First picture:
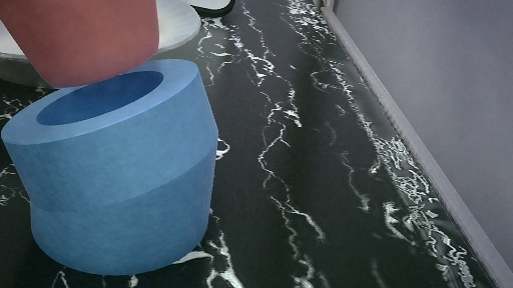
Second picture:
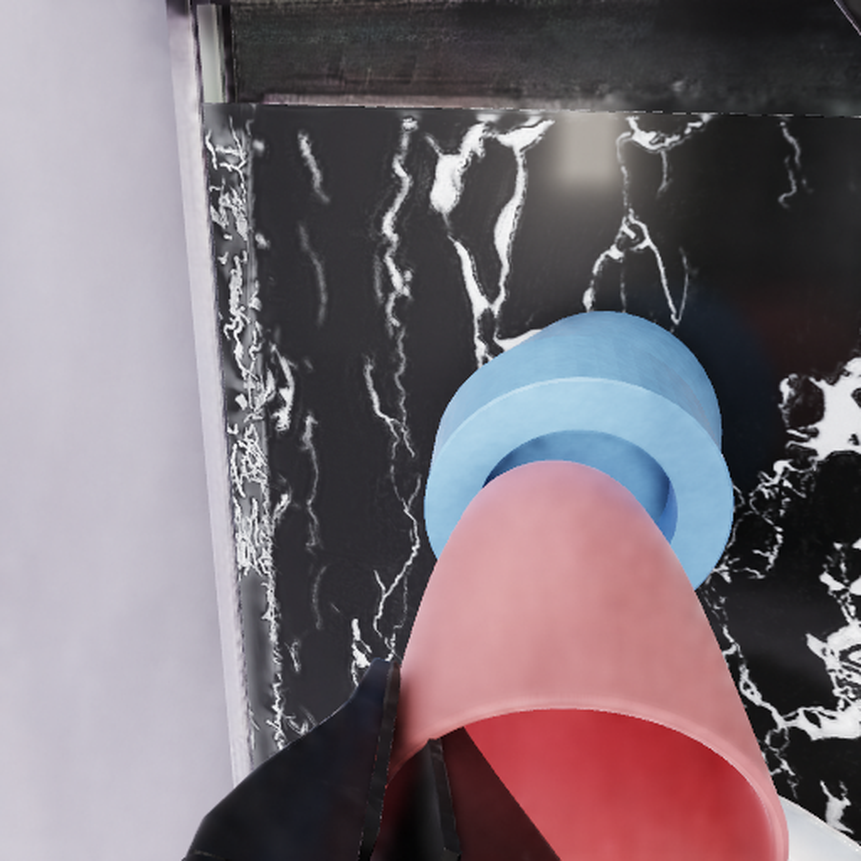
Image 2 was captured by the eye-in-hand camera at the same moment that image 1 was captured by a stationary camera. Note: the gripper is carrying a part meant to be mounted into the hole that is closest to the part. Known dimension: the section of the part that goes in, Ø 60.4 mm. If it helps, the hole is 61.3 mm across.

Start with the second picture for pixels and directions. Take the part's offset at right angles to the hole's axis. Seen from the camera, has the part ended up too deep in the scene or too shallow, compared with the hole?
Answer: Too shallow
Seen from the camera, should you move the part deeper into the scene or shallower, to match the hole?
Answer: Deeper
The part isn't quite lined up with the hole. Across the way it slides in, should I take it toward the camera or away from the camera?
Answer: away
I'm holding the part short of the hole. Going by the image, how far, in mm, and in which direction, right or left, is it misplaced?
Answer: 7.1 mm, left
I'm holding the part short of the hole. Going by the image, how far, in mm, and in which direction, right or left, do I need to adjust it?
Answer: 7.1 mm, right
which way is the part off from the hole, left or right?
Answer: left
